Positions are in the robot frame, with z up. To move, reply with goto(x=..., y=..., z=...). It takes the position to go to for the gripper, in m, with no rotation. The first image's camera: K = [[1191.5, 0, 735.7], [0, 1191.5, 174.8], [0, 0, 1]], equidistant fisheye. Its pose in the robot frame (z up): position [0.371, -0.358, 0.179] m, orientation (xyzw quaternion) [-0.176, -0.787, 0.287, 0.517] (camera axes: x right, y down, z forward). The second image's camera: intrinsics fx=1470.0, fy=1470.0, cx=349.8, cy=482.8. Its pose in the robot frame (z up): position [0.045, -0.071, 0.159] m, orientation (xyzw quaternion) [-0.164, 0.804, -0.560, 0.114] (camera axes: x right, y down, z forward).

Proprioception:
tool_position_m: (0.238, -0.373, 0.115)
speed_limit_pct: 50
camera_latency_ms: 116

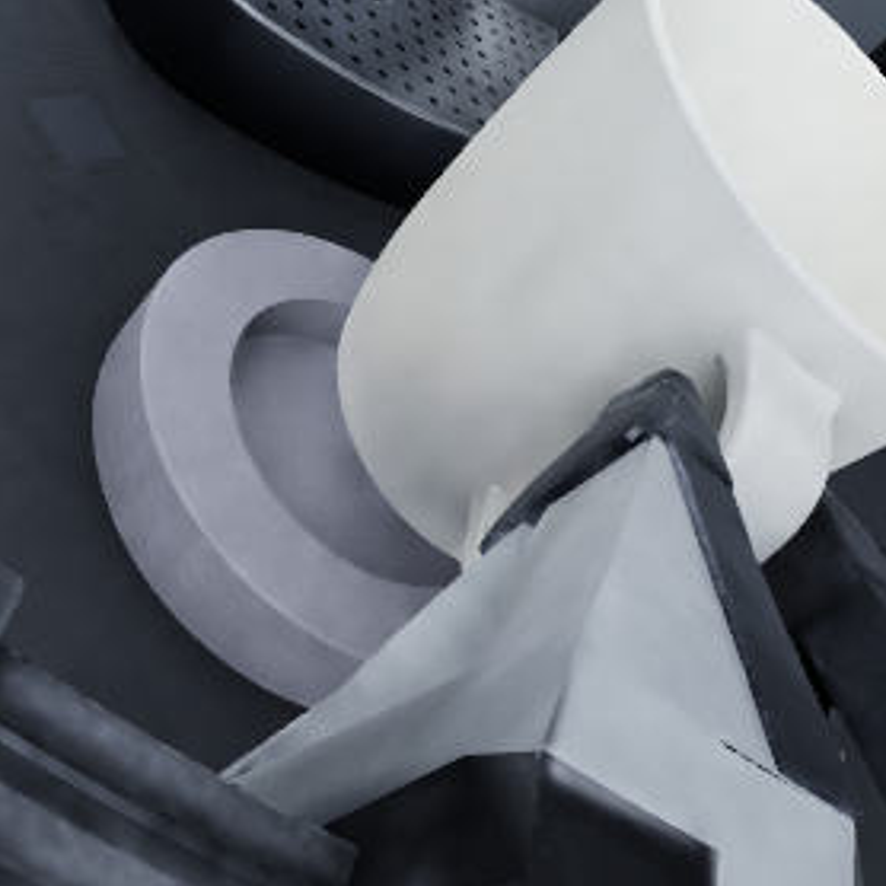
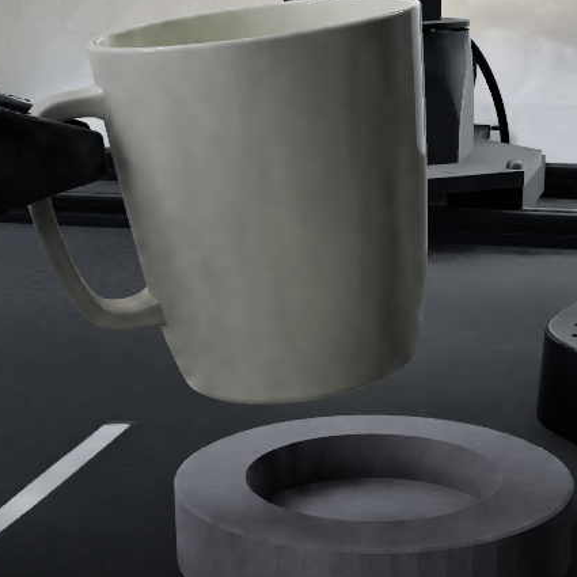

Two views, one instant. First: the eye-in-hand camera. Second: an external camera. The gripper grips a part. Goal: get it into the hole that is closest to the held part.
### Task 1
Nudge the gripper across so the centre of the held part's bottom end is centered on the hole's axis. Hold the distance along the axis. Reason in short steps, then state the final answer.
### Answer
Now at (0.238, -0.373, 0.115)
Move by (-0.014, -0.016, 0.000)
x: 0.238 - 0.014 = 0.224
y: -0.373 - 0.016 = -0.389
z: 0.115 + 0.000 = 0.115
Answer: goto(x=0.224, y=-0.389, z=0.115)
